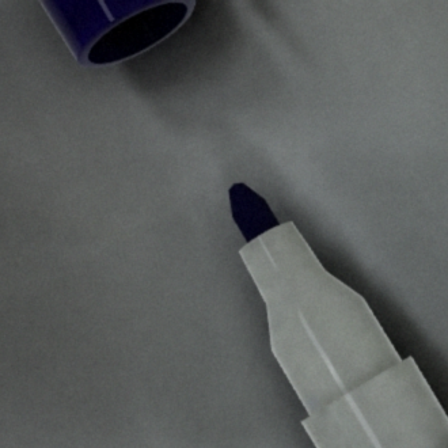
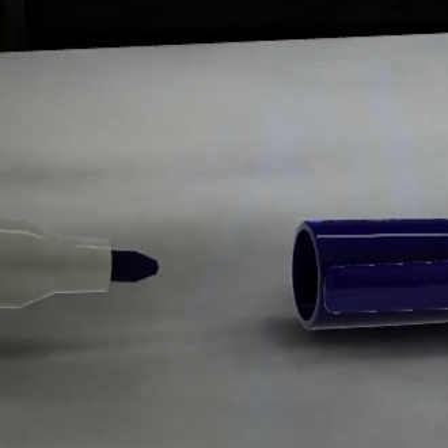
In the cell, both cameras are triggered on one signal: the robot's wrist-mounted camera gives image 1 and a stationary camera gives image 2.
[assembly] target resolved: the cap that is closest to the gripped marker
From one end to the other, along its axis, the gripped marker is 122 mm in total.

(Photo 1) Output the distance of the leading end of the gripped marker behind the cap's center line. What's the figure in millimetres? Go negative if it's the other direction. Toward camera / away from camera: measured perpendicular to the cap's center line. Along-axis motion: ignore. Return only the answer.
-2
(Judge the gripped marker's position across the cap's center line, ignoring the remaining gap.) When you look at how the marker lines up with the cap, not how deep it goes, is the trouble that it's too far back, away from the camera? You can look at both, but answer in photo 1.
No
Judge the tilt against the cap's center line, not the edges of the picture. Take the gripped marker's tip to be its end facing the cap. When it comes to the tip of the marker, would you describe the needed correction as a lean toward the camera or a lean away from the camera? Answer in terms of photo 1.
Toward
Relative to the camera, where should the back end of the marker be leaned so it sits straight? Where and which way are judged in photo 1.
Away from the camera
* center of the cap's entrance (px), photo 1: (138, 33)
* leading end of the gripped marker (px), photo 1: (233, 183)
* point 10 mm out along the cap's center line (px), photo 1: (183, 104)
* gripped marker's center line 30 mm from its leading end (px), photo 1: (363, 399)
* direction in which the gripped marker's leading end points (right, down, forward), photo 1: [-0.52, -0.86, 0.01]
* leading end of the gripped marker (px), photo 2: (159, 267)
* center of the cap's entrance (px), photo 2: (305, 275)
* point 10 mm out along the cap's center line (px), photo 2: (237, 277)
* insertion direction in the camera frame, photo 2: [0.94, -0.04, 0.35]
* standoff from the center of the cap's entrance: 21 mm
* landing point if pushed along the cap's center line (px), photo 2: (306, 262)
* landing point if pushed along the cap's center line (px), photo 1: (136, 28)
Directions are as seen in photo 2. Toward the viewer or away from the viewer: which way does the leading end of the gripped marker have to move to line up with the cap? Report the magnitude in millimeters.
away, 1 mm
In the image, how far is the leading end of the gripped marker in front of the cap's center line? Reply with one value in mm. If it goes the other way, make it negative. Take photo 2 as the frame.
1
